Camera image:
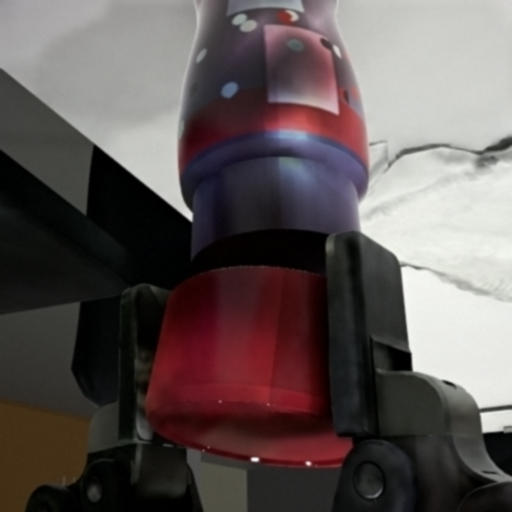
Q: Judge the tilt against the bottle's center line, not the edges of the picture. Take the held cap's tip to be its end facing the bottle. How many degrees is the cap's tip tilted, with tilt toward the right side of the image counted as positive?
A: 9°

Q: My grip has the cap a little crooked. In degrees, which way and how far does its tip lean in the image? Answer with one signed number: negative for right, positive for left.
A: -9°

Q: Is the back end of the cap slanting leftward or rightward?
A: It slants leftward.

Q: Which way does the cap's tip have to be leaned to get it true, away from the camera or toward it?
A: Toward

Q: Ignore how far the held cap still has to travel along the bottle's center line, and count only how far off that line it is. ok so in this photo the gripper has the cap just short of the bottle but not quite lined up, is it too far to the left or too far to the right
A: too far to the left

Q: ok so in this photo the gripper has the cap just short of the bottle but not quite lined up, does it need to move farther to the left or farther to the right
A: farther to the right

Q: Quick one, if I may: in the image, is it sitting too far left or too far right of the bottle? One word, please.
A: left
